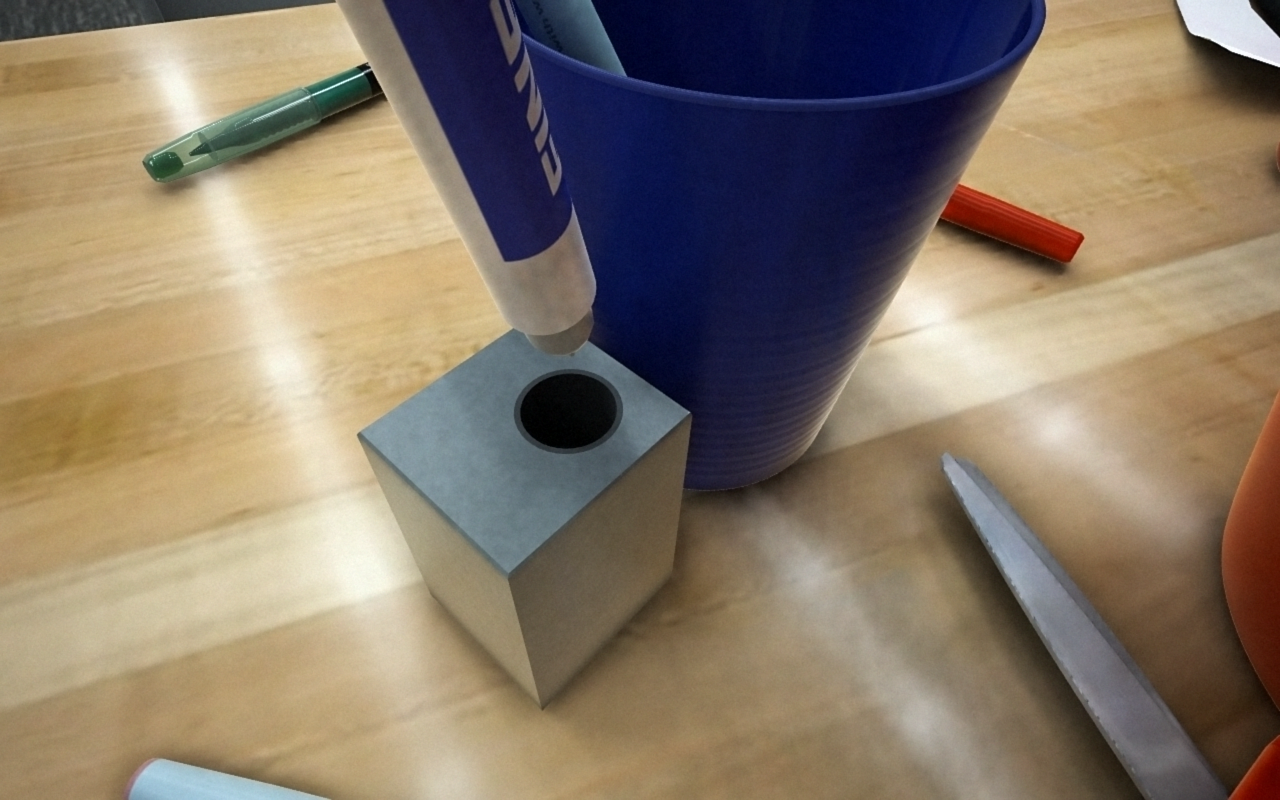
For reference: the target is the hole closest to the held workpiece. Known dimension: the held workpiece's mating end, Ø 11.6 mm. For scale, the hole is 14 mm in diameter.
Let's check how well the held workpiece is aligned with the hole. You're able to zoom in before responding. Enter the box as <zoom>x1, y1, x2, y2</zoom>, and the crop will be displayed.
<zoom>290, 0, 800, 510</zoom>
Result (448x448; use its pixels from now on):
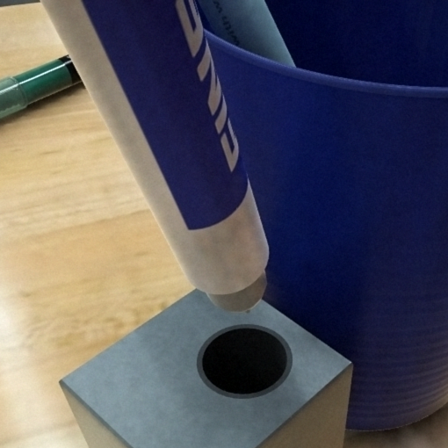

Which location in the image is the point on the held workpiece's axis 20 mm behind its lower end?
[216, 233]

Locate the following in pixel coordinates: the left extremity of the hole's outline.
[202, 363]

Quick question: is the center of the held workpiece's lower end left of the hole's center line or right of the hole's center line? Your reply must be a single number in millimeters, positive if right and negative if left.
+1.0

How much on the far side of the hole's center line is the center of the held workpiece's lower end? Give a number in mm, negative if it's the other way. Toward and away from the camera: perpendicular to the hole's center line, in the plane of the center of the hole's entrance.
+0.4

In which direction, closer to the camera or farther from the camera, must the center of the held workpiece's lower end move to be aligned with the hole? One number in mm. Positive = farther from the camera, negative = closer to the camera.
-0.4

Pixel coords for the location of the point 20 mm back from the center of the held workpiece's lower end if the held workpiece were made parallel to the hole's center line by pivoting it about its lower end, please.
[239, 203]

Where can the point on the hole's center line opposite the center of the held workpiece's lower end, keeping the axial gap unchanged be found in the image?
[241, 313]

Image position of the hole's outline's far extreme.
[242, 328]

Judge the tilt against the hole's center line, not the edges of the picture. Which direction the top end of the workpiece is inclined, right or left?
It is inclined to the left.

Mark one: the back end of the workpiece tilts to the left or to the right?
left

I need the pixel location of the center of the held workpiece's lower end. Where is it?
[247, 311]

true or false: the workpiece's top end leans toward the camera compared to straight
true

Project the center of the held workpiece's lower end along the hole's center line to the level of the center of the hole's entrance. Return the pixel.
[250, 357]

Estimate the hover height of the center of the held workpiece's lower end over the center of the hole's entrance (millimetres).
11.2
